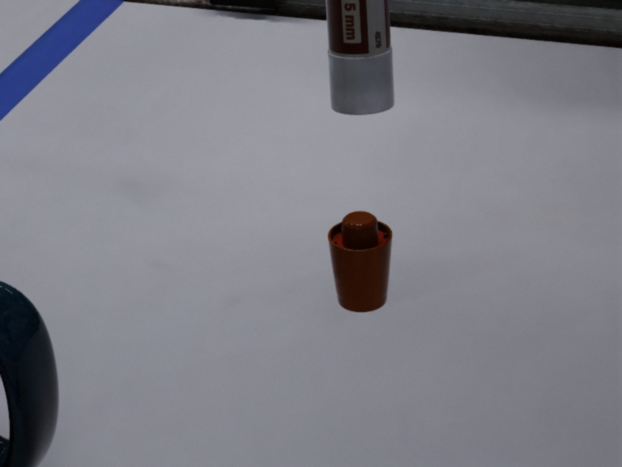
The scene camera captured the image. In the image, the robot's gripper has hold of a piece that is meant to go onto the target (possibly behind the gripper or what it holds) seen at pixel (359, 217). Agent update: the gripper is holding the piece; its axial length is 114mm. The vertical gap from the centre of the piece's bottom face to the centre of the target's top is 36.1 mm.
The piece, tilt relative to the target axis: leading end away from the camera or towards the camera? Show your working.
If it were straight, the piece would be seen about 64° from end-on
It's seen about 72° from end-on
Its upper end leans 72 - 64 = 8° away from the camera, so its leading end points towards the camera
Final answer: towards
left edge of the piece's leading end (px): [330, 107]
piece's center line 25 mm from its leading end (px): [358, 19]
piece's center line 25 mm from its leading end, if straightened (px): [360, 24]
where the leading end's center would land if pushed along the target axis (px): [366, 217]
